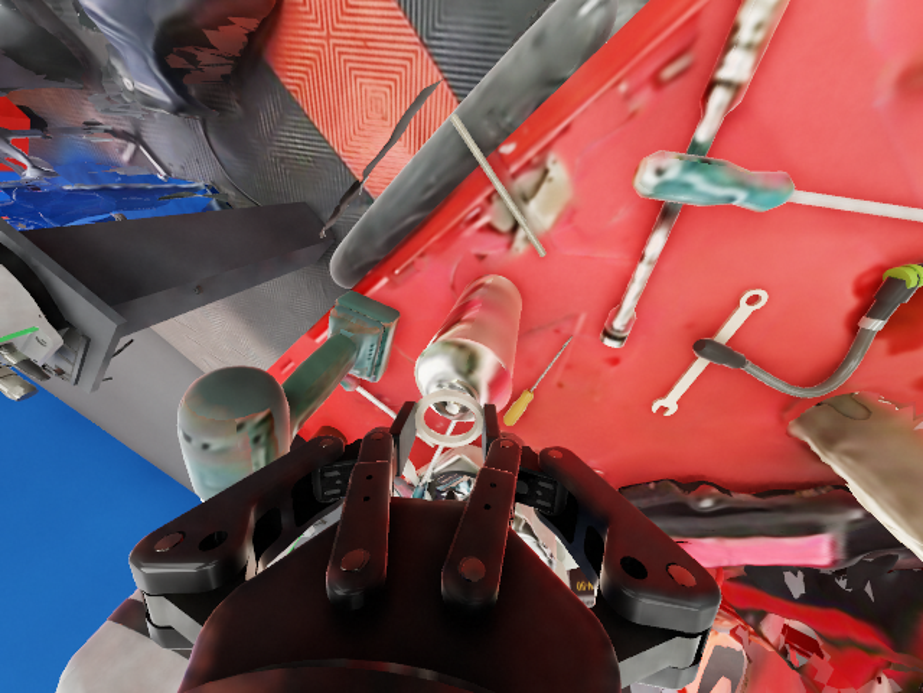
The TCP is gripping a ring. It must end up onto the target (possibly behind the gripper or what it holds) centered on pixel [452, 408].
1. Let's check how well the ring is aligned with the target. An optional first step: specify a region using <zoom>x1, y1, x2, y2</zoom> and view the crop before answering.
<zoom>380, 330, 530, 480</zoom>
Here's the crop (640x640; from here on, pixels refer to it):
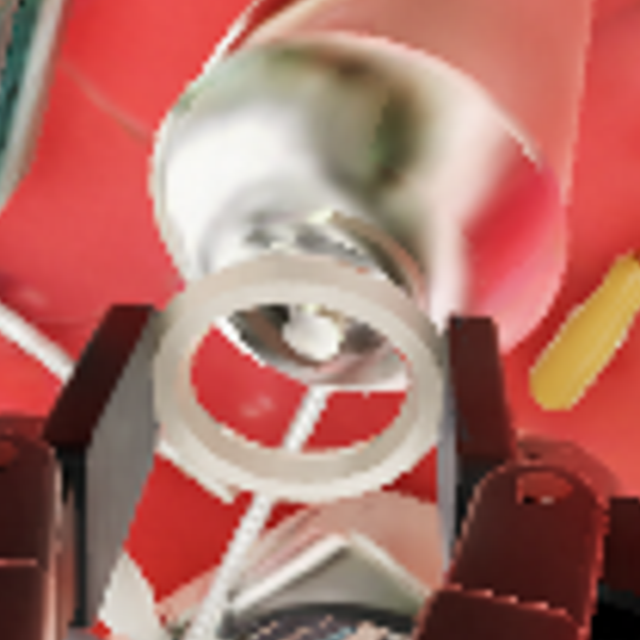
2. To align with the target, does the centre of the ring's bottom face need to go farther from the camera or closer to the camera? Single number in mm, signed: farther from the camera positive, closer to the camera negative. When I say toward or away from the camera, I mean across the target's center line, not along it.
-0.4
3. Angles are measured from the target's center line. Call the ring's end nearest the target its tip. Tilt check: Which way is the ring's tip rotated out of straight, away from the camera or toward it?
The tip is rotated 3° away from the camera.
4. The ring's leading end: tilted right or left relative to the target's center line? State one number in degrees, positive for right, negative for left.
-9
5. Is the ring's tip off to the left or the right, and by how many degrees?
The left, 9°
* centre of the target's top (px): [311, 335]
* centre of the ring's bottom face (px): [300, 367]
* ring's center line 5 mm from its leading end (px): [297, 394]
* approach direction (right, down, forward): [0.22, -0.49, 0.84]
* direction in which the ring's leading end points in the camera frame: [0.05, -0.50, 0.86]
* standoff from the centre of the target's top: 5.8 mm
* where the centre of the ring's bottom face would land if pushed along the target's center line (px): [311, 337]
